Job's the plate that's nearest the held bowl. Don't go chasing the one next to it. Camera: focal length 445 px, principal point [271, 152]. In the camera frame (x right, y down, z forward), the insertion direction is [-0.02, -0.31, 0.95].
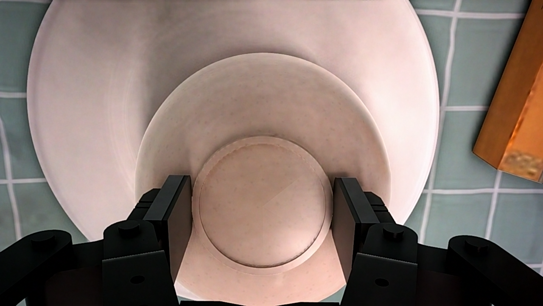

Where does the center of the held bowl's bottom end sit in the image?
[263, 179]
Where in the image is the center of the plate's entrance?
[237, 130]
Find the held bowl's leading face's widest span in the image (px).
247 px
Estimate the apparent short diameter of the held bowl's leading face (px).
242 px
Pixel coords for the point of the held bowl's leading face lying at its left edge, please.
[139, 170]
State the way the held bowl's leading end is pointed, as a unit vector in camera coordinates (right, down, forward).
[-0.01, -0.11, 0.99]
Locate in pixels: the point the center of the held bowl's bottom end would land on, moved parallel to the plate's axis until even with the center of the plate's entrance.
[263, 163]
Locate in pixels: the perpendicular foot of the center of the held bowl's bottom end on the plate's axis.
[235, 143]
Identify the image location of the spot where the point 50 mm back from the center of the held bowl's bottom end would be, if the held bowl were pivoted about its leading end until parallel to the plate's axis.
[264, 229]
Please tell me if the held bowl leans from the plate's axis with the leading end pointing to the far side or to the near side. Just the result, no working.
Far side
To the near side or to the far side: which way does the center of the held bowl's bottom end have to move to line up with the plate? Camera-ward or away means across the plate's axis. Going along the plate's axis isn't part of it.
Near side
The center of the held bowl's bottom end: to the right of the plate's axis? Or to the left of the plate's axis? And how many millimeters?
Right, 14.2 mm
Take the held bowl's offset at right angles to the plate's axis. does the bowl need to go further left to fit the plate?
yes
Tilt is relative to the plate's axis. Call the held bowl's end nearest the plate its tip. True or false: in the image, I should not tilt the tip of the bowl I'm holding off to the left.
False
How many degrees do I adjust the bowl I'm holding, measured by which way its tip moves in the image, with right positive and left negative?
-2°
